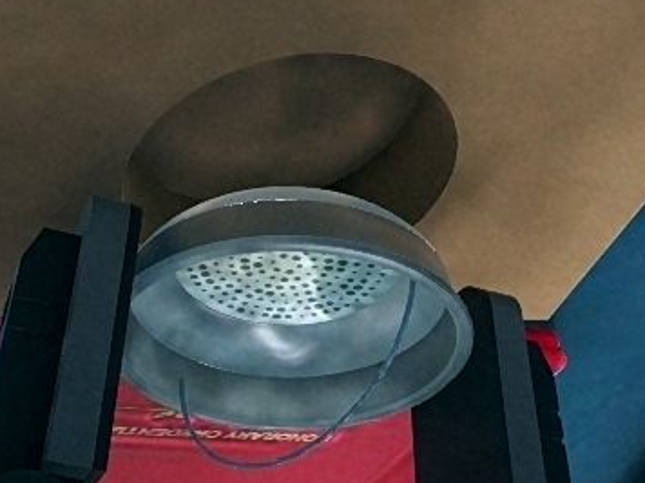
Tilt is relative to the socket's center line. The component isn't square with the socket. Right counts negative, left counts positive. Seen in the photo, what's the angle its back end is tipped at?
11.3°

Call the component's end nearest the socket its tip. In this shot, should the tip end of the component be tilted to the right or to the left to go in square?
It should be tilted to the left.

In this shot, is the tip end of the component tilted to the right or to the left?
It's tilted to the right.

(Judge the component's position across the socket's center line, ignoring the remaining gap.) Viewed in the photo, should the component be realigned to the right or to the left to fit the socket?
Right

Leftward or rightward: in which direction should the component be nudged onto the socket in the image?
Rightward

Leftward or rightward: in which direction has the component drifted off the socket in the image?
Leftward

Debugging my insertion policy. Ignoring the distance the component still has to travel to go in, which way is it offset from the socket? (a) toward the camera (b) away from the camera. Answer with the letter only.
b

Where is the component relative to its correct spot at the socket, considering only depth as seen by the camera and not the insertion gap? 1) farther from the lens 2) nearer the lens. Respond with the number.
1
